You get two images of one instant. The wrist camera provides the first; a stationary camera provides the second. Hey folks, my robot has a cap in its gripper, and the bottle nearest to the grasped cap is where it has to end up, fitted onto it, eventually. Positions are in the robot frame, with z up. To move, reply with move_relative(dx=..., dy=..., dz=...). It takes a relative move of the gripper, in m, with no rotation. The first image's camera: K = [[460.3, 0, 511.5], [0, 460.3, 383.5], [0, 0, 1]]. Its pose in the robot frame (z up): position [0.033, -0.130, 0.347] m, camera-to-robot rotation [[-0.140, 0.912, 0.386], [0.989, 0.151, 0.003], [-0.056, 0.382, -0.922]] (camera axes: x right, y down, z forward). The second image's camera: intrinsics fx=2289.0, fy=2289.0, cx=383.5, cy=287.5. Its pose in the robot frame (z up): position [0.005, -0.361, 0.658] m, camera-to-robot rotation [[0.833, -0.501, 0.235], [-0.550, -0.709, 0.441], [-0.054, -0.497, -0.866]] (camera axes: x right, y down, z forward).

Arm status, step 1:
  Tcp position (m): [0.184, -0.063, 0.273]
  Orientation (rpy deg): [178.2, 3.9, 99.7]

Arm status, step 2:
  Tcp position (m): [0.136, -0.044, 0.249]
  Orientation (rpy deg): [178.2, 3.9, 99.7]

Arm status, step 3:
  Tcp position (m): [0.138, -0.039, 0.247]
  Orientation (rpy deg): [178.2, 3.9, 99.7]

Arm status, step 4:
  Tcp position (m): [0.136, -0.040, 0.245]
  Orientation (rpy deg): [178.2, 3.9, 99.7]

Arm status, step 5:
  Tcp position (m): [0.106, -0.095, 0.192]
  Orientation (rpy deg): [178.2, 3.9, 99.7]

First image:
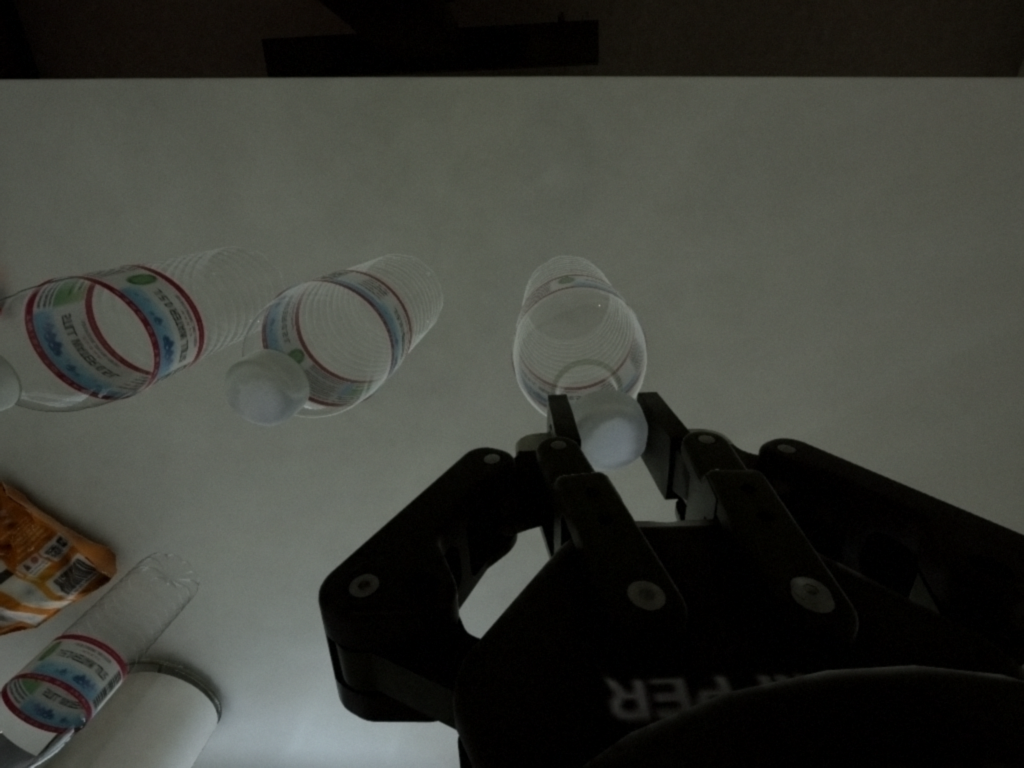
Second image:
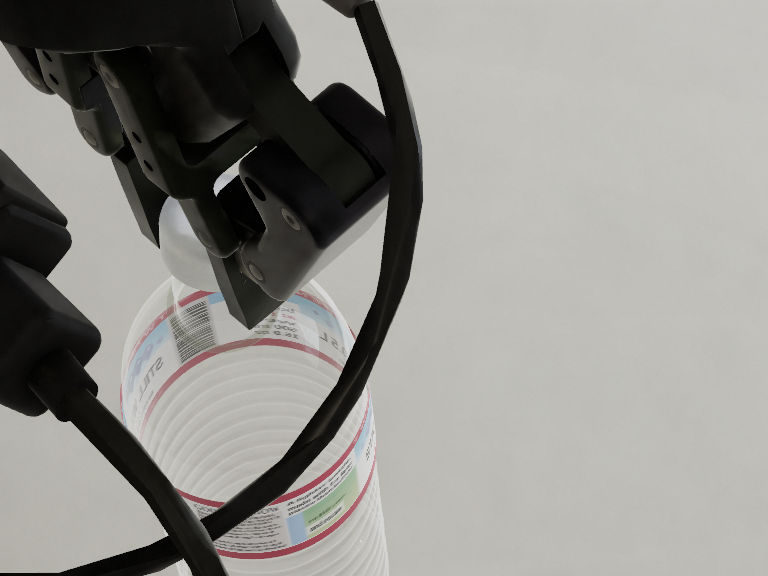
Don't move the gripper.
move_relative(dx=0.000, dy=0.000, dz=0.000)

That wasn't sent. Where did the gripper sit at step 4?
[0.136, -0.040, 0.245]

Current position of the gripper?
[0.106, -0.095, 0.192]
